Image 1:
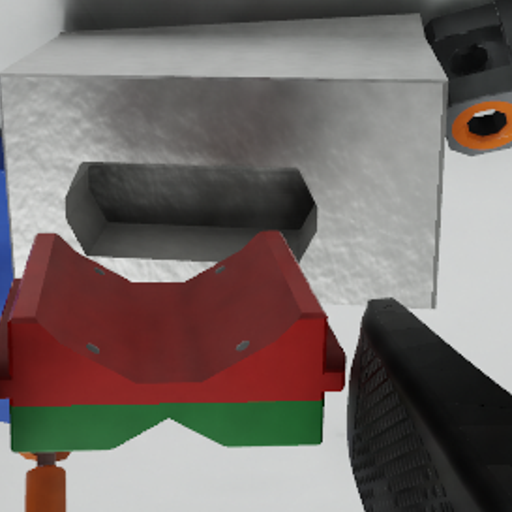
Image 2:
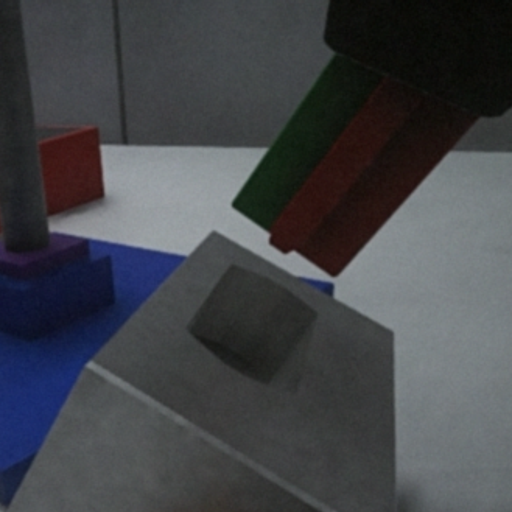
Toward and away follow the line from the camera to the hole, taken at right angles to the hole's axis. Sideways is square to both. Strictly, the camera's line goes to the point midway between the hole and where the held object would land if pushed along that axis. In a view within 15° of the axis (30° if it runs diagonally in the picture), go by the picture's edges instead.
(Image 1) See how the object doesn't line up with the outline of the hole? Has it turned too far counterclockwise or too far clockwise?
clockwise
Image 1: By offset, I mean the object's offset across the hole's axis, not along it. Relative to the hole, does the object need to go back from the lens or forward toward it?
Forward toward the lens, 4.0 mm.
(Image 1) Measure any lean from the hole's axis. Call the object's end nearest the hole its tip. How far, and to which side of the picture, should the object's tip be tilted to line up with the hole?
10° to the right
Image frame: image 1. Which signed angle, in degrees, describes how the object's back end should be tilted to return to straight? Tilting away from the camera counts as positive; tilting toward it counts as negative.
+9°
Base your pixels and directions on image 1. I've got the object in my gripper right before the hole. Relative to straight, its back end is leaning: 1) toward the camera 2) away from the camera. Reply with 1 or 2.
1
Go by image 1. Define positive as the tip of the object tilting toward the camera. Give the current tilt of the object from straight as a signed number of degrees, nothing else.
-9
